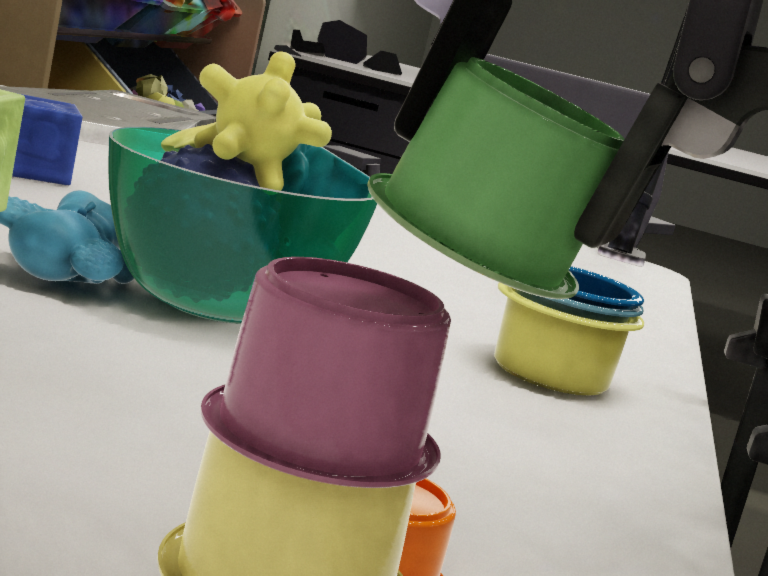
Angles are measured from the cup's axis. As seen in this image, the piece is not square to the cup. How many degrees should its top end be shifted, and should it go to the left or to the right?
14 degrees, to the left
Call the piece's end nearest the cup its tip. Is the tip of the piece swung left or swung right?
It's swung left.
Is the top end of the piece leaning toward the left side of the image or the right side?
Right side
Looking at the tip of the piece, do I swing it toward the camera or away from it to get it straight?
Toward
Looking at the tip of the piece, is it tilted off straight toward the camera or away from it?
Away
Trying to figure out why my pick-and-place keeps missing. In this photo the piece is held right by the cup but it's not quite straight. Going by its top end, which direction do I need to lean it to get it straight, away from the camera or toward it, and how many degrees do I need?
Away from the camera, 4°
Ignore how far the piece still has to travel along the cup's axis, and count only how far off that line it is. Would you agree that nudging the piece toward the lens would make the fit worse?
No
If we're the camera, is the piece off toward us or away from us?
away from us
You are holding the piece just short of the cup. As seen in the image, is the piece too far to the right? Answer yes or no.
Yes
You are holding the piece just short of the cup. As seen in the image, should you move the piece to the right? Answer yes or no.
No
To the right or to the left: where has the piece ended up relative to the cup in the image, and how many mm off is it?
To the right, 23.3 mm
